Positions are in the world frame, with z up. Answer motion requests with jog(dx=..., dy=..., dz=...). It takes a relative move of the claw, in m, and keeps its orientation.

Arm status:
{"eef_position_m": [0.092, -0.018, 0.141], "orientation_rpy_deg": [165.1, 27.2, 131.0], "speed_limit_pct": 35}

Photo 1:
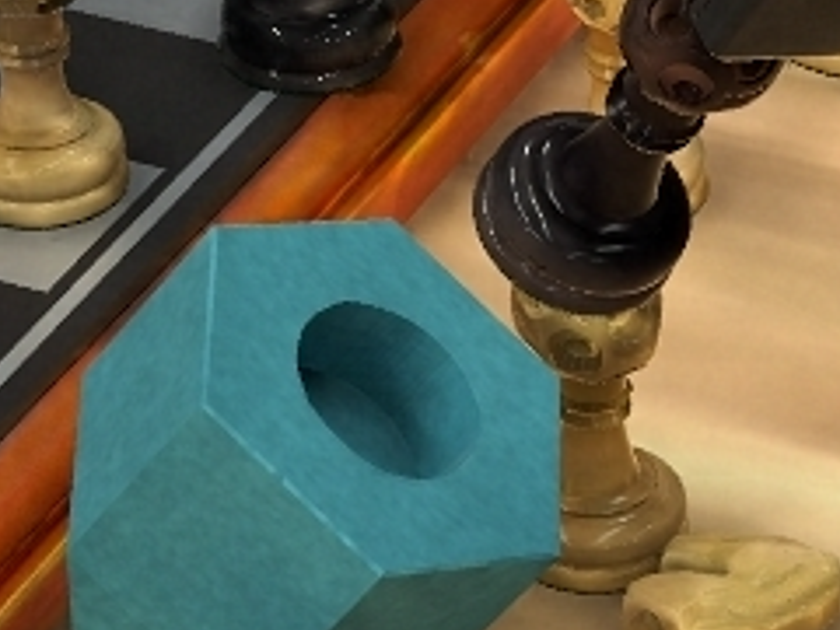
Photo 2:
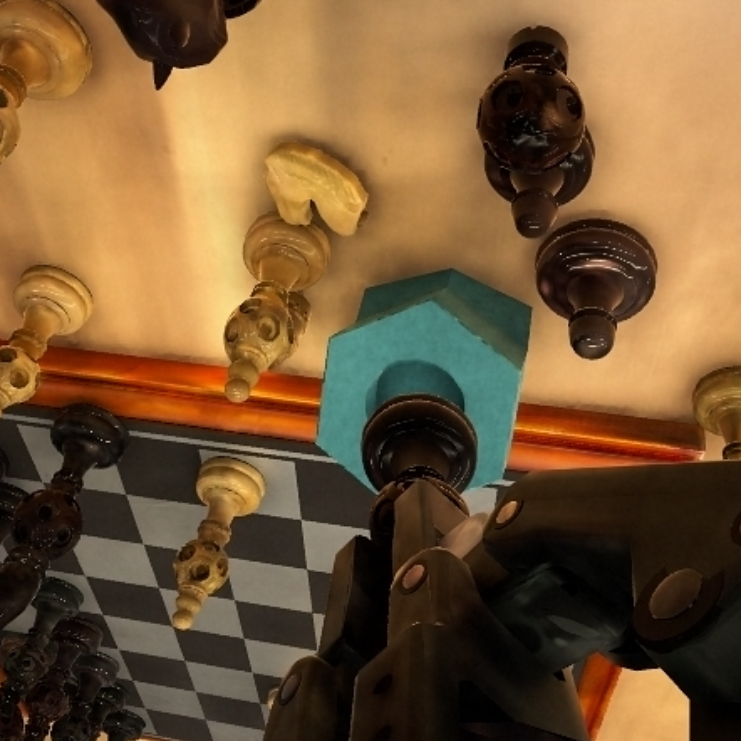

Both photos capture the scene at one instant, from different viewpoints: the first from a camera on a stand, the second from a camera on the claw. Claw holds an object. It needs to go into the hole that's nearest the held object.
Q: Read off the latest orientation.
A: [165.1, 27.2, 131.0]

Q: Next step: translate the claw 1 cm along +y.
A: jog(dx=0.000, dy=0.010, dz=0.000)
